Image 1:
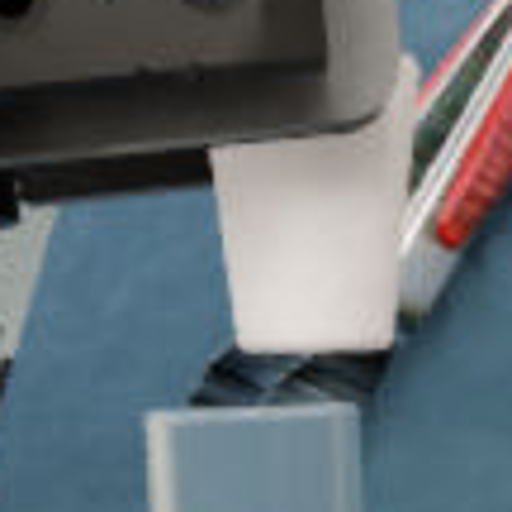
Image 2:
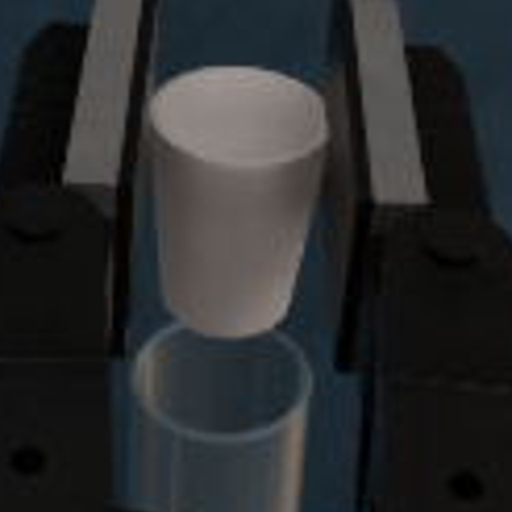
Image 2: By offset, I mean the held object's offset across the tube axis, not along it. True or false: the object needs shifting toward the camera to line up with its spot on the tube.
True
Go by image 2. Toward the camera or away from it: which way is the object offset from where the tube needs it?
Away
